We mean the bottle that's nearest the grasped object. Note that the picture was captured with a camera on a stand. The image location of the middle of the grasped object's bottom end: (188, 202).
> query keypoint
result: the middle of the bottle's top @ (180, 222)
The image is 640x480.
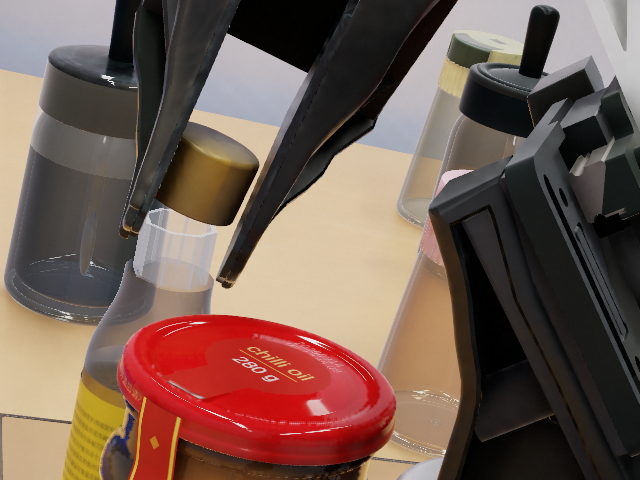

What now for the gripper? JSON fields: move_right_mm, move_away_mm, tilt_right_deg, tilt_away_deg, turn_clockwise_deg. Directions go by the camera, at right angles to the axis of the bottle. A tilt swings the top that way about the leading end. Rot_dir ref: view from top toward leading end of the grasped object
{"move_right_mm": -1.0, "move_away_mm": -6.9, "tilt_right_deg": -13, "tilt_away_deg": -2, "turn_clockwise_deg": 0}
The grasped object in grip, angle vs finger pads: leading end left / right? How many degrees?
right, 1.2°
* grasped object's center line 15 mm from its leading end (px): (210, 154)
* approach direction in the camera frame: [-0.21, 0.92, 0.32]
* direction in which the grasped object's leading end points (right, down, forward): [-0.43, 0.86, 0.27]
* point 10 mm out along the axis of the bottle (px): (187, 188)
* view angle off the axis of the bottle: 70.9°
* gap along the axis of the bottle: 4 mm
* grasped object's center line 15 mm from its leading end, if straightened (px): (198, 151)
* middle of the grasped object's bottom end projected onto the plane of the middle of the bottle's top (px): (185, 215)
